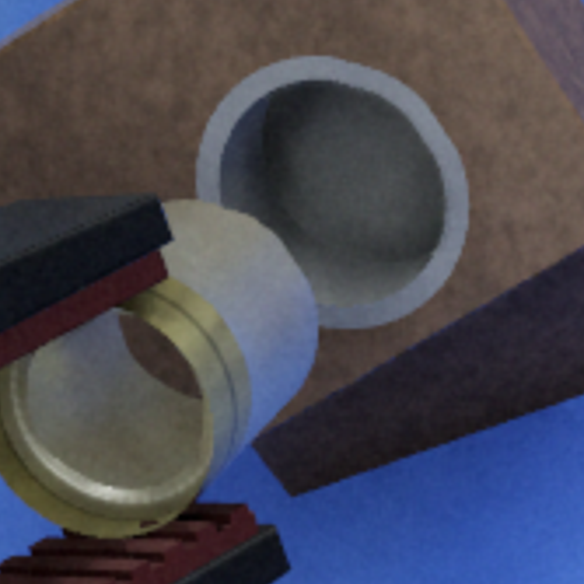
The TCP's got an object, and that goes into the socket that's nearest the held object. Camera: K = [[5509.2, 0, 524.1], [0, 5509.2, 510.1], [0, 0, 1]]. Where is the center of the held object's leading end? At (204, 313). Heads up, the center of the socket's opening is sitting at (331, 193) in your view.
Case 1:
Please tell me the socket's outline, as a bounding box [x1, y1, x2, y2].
[219, 79, 445, 306]
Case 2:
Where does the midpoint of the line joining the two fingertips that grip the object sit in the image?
(124, 400)
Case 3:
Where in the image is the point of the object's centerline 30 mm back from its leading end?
(94, 420)
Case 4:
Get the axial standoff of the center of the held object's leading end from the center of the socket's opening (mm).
32.1 mm
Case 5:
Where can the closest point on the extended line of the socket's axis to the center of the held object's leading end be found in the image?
(227, 297)
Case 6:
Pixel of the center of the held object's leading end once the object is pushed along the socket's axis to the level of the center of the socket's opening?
(309, 208)
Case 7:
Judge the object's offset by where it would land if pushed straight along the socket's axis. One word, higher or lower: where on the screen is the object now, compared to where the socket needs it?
lower
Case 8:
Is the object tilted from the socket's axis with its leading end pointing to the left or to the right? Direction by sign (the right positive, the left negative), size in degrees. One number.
0
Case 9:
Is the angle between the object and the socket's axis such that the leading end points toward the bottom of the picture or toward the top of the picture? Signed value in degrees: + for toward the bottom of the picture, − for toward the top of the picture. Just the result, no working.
0
